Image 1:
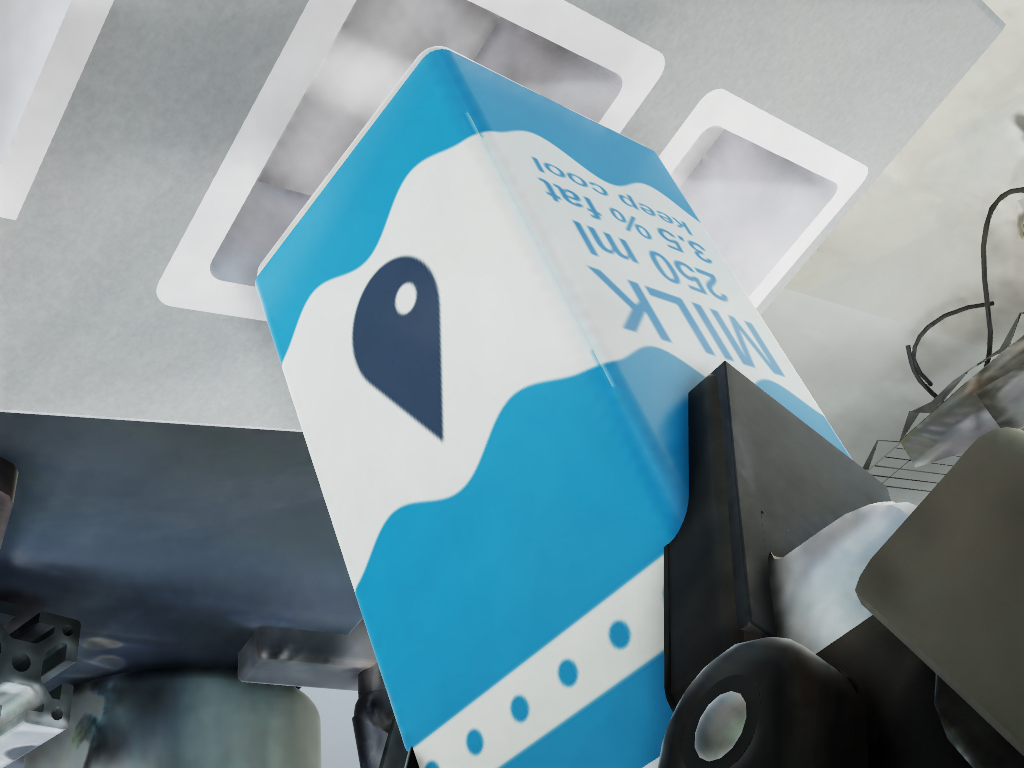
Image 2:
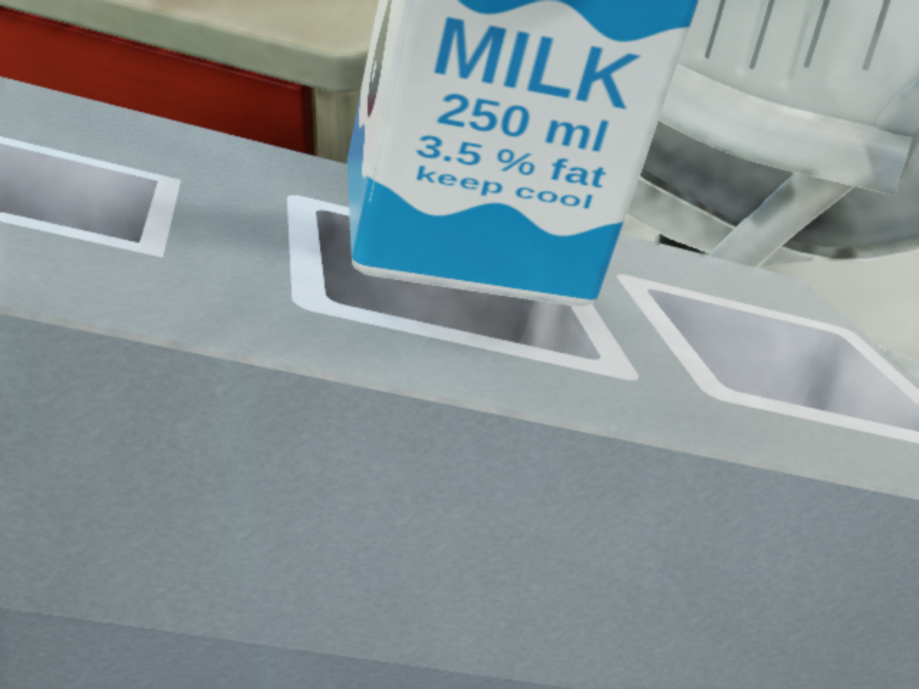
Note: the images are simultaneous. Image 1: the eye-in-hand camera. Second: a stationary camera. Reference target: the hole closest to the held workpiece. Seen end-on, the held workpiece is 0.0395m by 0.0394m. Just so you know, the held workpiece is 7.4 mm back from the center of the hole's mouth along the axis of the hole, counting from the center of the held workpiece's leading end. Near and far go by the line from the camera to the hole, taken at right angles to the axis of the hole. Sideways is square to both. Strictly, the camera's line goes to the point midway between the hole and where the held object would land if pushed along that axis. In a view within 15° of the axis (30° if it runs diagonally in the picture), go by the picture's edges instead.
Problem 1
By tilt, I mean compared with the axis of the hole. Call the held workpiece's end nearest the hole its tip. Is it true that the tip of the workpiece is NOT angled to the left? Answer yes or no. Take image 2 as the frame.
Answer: yes
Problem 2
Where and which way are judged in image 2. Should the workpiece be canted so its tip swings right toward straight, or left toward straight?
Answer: Left
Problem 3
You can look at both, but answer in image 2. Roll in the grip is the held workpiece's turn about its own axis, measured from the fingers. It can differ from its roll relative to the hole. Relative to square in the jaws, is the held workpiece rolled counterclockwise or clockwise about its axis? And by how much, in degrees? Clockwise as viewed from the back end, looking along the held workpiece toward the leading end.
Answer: 0°
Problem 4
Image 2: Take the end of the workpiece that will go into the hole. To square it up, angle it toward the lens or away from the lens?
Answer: Toward the lens
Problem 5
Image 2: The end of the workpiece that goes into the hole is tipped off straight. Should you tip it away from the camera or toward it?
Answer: toward
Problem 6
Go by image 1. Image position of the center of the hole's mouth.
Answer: [426, 173]
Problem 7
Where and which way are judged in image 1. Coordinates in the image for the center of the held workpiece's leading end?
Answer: [453, 205]
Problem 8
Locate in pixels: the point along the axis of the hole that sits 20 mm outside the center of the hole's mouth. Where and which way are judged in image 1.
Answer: [501, 267]
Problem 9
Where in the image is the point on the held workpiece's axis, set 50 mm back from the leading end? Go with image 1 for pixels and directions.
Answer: [612, 536]
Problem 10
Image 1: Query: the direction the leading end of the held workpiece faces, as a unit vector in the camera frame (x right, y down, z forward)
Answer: [-0.36, -0.77, 0.53]
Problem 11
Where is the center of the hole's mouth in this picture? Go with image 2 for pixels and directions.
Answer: [449, 279]
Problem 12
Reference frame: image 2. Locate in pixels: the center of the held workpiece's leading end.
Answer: [461, 238]
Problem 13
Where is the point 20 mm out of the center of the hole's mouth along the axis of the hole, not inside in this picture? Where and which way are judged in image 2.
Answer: [484, 168]
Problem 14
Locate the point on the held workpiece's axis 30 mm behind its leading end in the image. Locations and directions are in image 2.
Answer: [506, 67]
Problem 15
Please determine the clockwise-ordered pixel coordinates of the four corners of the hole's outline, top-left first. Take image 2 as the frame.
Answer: [314, 207], [543, 262], [605, 362], [326, 301]
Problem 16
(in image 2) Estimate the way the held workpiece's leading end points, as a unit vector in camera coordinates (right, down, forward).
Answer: [-0.23, 0.83, 0.51]
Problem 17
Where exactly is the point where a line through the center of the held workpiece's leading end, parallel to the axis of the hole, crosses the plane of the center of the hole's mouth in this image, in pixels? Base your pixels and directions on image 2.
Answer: [449, 278]
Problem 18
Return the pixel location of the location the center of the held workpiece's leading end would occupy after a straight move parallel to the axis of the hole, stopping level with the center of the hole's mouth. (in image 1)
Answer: [427, 172]
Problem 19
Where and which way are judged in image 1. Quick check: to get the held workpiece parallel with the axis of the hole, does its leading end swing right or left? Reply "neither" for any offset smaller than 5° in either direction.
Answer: left
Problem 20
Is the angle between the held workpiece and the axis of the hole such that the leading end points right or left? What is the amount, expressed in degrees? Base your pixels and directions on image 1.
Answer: right, 10°
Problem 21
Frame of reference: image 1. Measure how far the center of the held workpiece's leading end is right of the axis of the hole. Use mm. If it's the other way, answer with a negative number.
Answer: 0
